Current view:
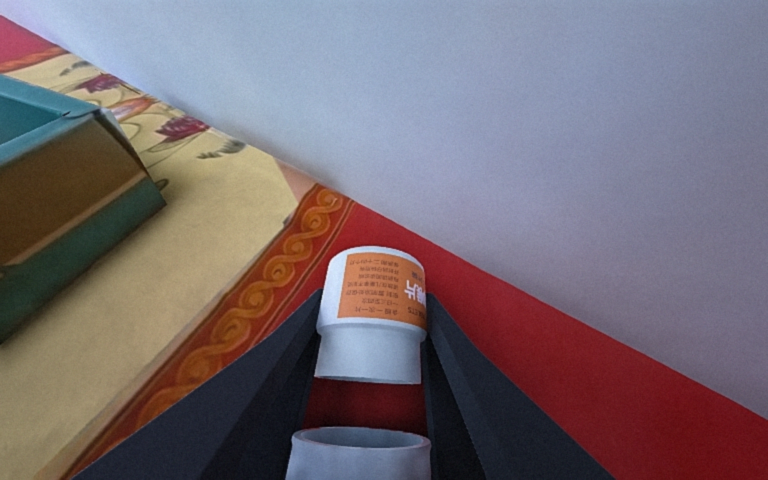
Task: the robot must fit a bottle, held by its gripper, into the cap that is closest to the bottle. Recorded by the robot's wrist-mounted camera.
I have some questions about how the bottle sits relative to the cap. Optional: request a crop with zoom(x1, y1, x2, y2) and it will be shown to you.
zoom(160, 200, 440, 480)
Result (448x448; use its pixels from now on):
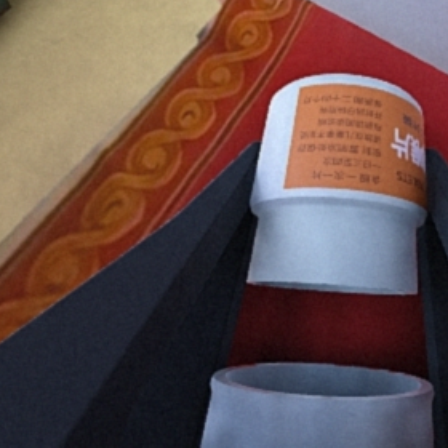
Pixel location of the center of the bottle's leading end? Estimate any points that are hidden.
(332, 288)
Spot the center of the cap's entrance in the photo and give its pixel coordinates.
(324, 377)
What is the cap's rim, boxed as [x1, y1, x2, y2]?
[224, 364, 420, 397]
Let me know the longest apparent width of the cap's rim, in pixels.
197 px
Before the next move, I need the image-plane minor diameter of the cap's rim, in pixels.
31 px
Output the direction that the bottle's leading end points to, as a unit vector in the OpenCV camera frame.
[-0.05, 0.84, -0.55]
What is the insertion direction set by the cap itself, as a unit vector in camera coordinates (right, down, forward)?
[-0.05, 0.84, -0.55]
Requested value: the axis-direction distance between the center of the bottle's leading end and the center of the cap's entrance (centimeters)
1.49 cm
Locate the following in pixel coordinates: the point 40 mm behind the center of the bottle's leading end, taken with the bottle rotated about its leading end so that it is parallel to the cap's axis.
(345, 116)
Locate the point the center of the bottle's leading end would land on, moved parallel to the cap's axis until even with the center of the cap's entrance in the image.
(325, 379)
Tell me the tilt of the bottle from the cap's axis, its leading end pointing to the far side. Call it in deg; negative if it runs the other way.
0
